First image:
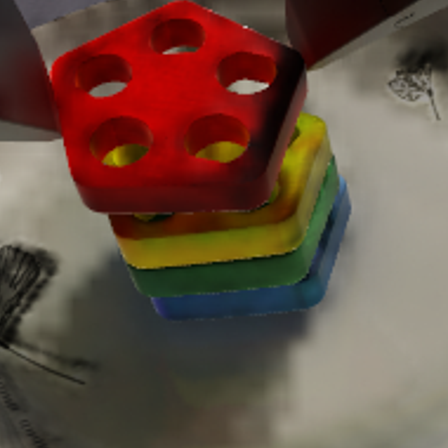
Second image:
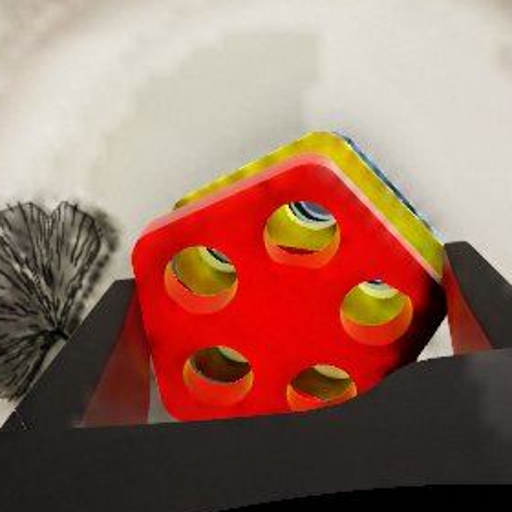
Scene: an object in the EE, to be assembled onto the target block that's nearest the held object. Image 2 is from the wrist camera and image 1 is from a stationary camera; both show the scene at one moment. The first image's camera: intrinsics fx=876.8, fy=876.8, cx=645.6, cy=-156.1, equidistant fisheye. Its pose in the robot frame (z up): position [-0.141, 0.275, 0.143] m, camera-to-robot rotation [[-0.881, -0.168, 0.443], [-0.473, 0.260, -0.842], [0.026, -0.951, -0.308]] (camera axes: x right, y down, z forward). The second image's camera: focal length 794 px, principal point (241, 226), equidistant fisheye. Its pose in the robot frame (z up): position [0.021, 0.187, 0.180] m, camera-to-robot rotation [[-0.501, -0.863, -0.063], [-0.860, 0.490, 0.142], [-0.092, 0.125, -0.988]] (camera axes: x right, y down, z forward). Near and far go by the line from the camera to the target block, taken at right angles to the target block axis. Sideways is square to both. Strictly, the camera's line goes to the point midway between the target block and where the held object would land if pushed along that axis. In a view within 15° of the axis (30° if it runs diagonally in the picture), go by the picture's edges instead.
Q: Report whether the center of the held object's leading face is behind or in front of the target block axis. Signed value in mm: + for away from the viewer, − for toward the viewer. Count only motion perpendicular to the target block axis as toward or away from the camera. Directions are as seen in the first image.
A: -2.3
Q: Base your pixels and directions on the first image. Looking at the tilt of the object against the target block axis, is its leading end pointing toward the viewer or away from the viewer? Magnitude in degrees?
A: 13° away
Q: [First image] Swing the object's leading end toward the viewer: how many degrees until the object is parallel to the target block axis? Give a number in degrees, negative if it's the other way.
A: 13
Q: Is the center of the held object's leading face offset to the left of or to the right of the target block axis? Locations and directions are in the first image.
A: Left
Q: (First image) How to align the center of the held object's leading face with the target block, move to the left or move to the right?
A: Right
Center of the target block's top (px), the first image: (204, 157)
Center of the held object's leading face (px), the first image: (179, 120)
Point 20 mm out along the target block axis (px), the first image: (183, 76)
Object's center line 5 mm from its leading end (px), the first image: (174, 102)
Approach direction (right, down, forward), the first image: [-0.03, 0.95, 0.31]
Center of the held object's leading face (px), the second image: (284, 303)
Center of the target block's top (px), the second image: (301, 277)
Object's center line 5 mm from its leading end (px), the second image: (283, 316)
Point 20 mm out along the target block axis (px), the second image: (299, 300)
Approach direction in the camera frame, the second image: [0.09, -0.13, 0.99]
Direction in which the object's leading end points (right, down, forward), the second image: [0.06, -0.34, 0.94]
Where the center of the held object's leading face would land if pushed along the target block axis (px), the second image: (286, 290)
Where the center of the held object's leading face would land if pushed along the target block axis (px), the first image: (192, 167)
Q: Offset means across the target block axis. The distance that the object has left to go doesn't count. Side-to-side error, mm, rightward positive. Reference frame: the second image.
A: -2.9 mm
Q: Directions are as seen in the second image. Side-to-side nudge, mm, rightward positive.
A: 2.9 mm
